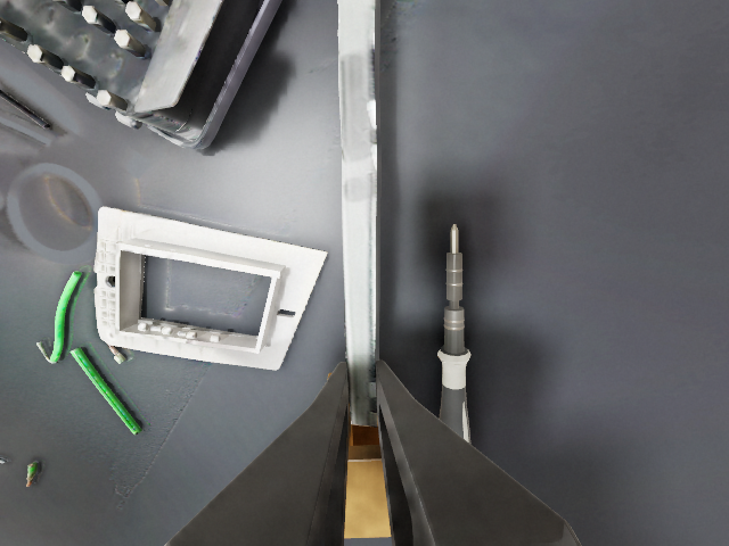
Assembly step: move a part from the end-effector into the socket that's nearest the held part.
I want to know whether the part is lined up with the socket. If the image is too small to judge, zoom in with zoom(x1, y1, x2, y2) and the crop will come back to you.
zoom(270, 300, 440, 470)
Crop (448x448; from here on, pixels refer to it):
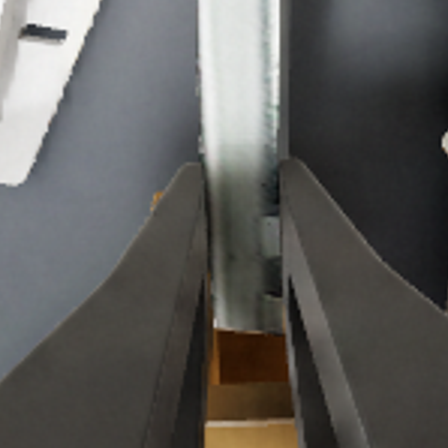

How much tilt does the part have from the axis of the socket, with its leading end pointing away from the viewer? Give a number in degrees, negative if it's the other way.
0

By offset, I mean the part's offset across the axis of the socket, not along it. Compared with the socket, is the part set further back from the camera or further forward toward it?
Further back

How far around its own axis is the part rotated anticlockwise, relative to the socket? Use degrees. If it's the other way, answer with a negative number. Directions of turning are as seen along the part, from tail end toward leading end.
-9

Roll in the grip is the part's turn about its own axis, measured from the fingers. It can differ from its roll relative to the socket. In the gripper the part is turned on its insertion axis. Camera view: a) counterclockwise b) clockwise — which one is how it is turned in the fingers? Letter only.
b

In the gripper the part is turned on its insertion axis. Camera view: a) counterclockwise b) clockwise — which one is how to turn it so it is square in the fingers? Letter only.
a

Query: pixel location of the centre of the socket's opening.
[255, 346]

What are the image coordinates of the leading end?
[253, 309]

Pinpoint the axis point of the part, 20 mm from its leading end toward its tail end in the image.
[250, 187]

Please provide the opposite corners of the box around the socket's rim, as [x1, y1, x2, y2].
[210, 312, 301, 384]

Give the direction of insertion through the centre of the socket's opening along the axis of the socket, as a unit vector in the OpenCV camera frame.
[0.04, 0.98, 0.21]

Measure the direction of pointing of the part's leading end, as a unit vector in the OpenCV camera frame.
[0.02, 0.98, 0.20]

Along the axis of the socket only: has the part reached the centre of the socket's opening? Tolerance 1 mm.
no

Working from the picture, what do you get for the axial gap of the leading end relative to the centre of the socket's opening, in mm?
2.9

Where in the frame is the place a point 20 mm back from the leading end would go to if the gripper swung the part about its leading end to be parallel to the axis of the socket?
[248, 187]
